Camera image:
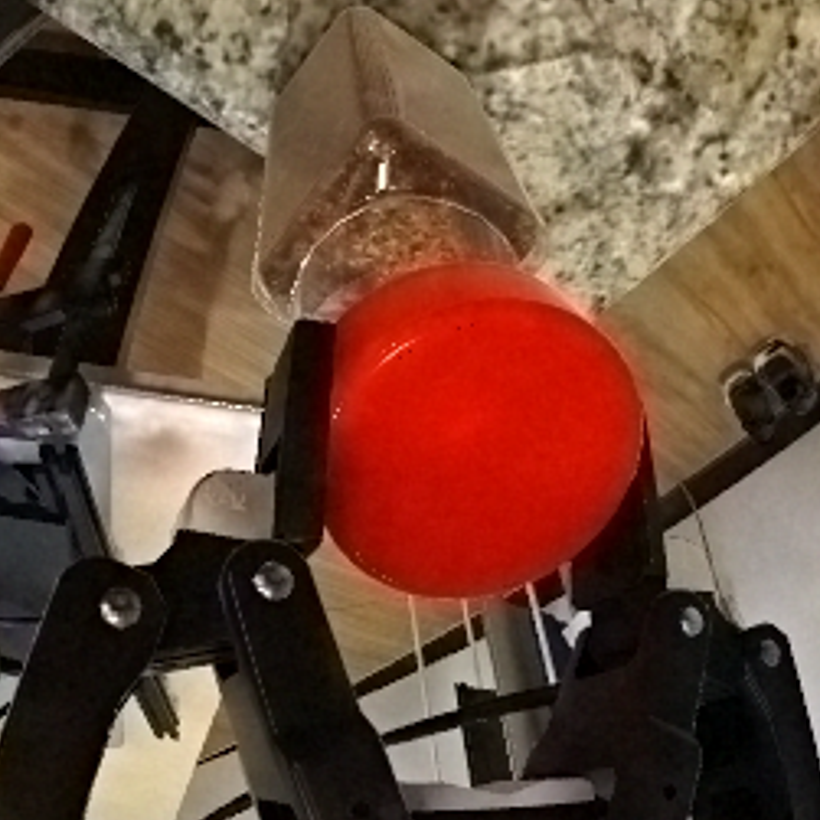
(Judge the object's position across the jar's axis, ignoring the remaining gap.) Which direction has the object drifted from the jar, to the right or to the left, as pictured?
It has drifted to the right.

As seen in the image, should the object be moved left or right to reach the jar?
Left

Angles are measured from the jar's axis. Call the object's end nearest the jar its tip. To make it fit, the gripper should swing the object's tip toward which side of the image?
Right

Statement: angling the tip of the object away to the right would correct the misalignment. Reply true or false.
true

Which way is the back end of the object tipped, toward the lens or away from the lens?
Toward the lens

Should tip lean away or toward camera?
toward

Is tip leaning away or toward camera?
away

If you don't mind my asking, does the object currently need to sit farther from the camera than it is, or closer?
farther

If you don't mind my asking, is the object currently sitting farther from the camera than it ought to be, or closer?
closer

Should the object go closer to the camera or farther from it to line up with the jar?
Farther
